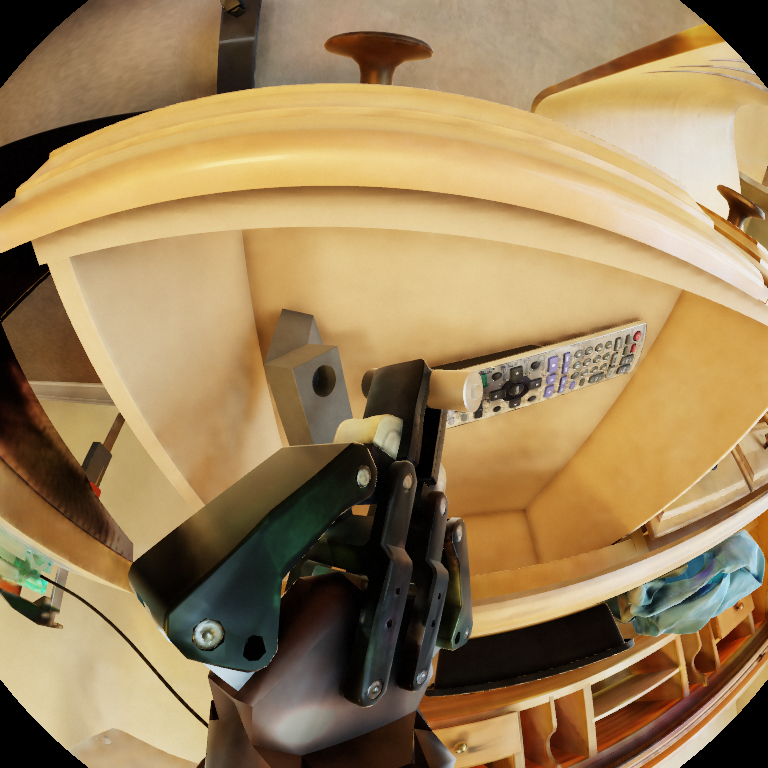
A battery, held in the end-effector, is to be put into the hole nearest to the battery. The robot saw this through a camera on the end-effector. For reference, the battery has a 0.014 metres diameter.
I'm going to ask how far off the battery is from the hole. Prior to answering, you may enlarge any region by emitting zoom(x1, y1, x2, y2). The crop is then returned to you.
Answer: zoom(250, 290, 470, 510)
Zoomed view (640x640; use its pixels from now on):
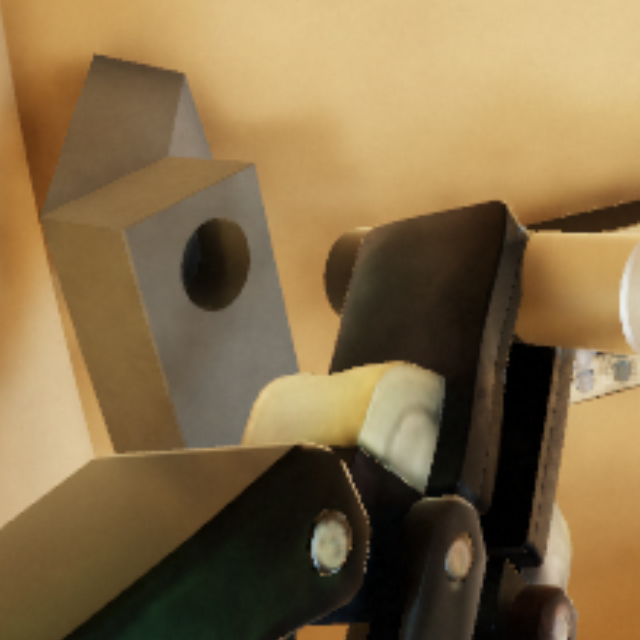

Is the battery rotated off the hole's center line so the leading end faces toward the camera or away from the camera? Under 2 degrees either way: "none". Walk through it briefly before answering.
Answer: If it were straight, the battery would be seen about 53° from end-on
It's seen about 45° from end-on
Its rear end leans 53 - 45 = 8° toward the camera, so its leading end points away from the camera
Answer: away

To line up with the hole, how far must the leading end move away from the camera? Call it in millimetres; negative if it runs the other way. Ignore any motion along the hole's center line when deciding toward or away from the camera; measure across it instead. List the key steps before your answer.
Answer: Leading end at x=357, y=276, hole at x=216, y=264
Gap along the axis ≈ 25.9 mm
Pushed straight in, it lands at x=233, y=255
Its miss has a component of 14.6 px away from the camera
Scale that way ≈ 4.38 px/mm
Offset = 14.6 / 4.38 = 3.3 mm
Answer: -3.3

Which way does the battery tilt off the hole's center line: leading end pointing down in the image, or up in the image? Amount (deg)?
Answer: 4 degrees down
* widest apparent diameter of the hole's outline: 95 px
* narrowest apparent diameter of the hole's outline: 68 px
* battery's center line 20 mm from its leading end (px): x=464, y=283
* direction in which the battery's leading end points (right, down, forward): [-0.73, -0.05, 0.68]
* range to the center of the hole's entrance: 15.7 cm
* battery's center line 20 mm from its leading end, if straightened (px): x=474, y=295
